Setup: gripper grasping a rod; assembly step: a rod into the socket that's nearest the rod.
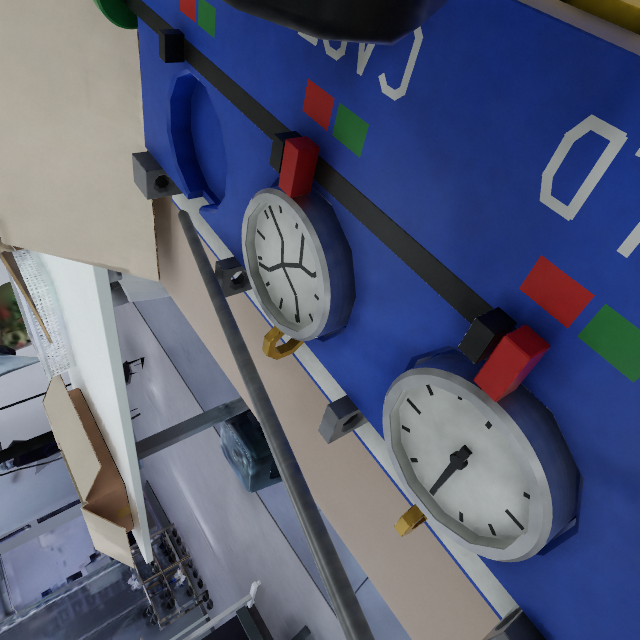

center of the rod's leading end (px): [181, 211]
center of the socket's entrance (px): [163, 183]
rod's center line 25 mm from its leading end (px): [192, 236]
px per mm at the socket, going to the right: 2.2
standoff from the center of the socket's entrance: 12.4 mm
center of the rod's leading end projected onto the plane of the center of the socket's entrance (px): [170, 196]

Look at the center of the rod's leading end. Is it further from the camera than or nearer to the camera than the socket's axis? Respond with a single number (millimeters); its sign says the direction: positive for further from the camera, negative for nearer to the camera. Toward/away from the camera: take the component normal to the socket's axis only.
8.1

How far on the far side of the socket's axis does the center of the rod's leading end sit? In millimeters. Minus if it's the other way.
8.1

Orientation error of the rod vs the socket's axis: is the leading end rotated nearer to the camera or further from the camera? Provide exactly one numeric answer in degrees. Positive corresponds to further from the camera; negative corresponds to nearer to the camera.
16

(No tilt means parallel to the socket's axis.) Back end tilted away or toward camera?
toward

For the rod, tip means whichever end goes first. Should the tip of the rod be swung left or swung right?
It should be swung left.
